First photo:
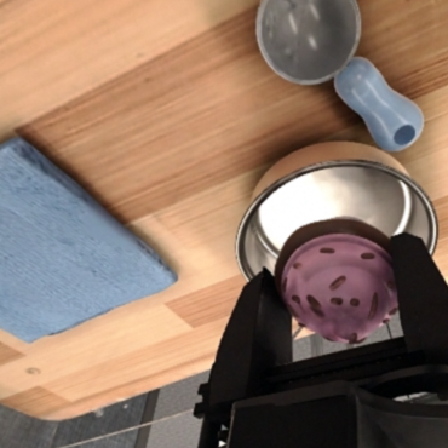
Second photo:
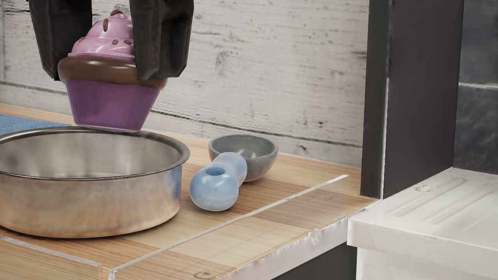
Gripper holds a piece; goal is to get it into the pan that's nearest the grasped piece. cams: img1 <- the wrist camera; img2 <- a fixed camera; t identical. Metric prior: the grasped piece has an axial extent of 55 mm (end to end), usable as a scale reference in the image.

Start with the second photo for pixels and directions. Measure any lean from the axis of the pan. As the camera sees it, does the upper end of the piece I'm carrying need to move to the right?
No
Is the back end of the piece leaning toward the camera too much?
No
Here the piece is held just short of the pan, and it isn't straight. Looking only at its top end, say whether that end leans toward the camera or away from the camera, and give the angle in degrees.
Away from the camera, 15.7°
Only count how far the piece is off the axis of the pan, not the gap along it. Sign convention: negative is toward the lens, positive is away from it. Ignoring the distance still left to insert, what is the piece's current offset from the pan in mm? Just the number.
4.6
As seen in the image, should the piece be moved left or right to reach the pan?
Left
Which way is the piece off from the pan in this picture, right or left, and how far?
Right, 10.9 mm
